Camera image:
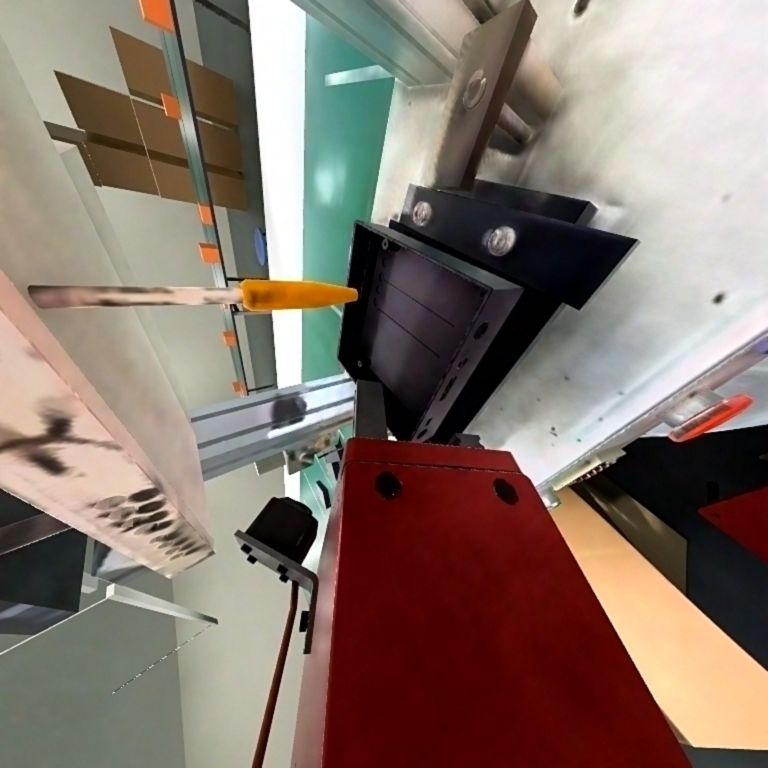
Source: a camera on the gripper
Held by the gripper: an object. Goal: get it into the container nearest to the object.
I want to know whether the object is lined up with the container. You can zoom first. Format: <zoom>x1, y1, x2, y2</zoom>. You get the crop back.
<zoom>300, 180, 680, 560</zoom>
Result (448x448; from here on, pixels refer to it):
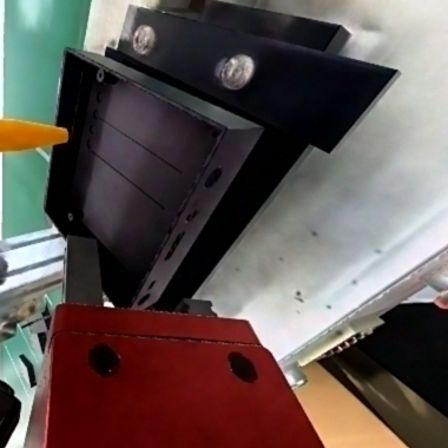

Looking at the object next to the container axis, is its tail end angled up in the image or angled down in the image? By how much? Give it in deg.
1° down

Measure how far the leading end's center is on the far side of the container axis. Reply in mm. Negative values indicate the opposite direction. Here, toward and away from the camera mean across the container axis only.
-6.6

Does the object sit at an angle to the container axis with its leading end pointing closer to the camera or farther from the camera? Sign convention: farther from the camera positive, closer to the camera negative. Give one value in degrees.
1

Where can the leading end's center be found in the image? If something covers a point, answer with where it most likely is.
[128, 181]

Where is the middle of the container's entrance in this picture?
[148, 176]

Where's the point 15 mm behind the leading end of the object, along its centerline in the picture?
[109, 184]

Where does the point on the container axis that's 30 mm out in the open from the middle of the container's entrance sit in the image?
[115, 181]

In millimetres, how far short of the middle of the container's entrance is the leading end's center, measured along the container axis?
25.8 mm

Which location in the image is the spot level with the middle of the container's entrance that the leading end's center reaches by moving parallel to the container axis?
[156, 177]

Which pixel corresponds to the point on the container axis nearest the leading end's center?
[120, 180]

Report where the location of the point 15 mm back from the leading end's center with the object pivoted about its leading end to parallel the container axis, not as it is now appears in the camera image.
[109, 184]
